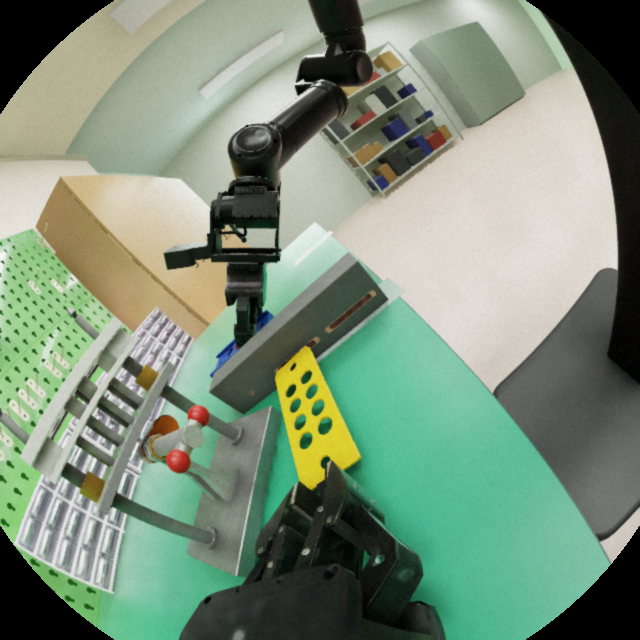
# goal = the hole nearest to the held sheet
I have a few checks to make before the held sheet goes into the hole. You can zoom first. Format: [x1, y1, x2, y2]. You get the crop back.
[180, 310, 400, 530]
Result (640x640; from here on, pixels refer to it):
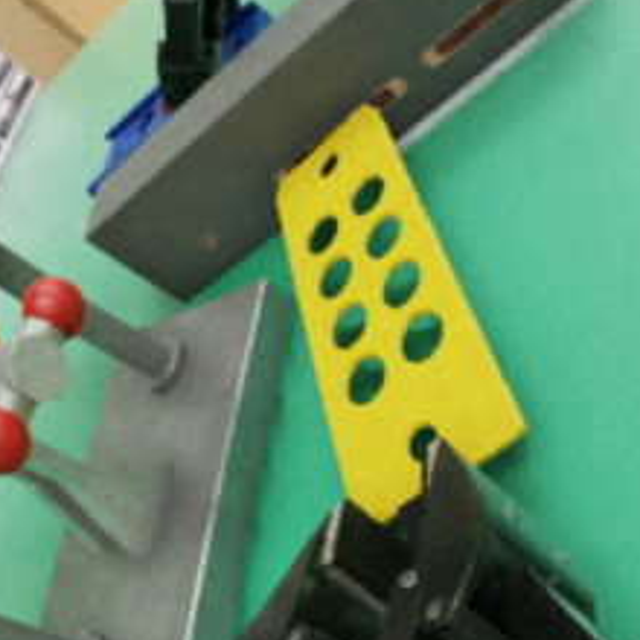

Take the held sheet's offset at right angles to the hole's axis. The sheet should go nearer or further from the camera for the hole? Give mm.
Further, 3 mm.

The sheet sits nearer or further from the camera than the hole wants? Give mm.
Nearer, 3 mm.

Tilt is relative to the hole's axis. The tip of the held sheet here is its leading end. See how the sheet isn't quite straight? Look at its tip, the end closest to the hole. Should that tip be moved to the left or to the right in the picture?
Right

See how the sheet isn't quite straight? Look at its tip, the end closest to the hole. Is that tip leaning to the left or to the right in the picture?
Left

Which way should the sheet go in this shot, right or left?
It should go right.

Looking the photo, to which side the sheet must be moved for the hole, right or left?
Right

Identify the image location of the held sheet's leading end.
[322, 145]

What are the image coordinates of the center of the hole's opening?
[338, 134]

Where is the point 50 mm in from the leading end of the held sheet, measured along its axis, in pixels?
[350, 231]

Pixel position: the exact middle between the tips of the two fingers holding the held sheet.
[427, 510]

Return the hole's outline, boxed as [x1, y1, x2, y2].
[282, 85, 398, 179]

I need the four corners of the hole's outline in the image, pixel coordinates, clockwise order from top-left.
[282, 171], [387, 85], [398, 95], [294, 179]

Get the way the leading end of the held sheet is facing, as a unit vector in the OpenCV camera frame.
[-0.27, -0.43, 0.86]

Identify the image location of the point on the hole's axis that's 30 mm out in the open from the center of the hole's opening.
[344, 182]

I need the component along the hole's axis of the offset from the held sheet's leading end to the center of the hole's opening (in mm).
10 mm

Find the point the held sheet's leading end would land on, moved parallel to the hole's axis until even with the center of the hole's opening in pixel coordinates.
[321, 130]

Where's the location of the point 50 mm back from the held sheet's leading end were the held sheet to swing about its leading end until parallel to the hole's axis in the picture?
[330, 235]
